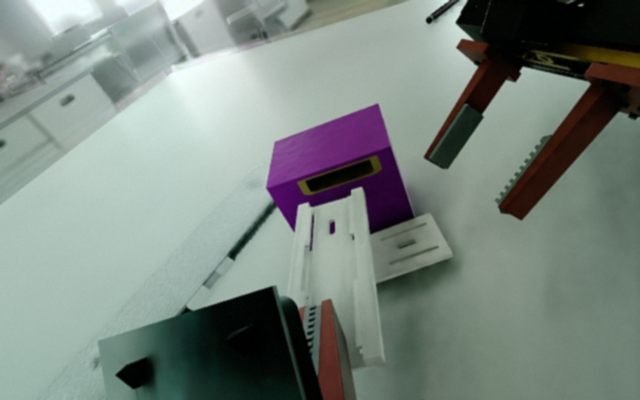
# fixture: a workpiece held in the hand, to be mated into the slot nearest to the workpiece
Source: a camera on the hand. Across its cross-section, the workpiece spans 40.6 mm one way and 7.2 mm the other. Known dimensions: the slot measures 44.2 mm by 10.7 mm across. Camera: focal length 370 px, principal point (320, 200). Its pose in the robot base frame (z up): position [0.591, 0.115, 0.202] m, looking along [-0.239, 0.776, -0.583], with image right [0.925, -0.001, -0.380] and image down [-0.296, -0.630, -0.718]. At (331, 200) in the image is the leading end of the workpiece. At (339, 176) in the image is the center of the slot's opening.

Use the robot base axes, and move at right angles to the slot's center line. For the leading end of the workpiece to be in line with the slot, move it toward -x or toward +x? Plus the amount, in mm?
5.9 mm +x

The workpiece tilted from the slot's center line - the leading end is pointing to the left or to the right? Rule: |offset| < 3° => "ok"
ok

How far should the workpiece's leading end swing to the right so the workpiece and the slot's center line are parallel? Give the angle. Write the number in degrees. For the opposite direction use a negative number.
-1

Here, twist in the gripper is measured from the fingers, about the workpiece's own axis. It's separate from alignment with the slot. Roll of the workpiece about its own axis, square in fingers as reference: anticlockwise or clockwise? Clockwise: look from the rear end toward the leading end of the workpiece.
Anticlockwise

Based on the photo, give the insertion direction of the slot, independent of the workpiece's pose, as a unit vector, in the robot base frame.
[0.00, 1.00, 0.00]

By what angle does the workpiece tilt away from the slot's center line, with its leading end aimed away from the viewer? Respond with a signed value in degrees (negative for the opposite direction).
3

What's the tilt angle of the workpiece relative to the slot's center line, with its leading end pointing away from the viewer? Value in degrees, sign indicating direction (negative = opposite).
3

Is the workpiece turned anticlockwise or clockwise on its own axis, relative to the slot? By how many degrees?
2° clockwise

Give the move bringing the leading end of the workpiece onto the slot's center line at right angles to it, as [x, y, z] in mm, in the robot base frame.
[5.9, 0.0, -0.8]

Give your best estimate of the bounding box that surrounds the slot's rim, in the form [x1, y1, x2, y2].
[305, 160, 373, 191]

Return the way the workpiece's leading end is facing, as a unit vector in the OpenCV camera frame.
[0.03, -0.59, 0.81]

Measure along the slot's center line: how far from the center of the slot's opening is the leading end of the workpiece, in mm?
22.0 mm

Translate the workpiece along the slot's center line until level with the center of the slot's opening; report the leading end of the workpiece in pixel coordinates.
(330, 178)

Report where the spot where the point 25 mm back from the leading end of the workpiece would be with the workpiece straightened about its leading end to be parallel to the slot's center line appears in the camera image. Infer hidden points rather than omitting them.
(332, 228)
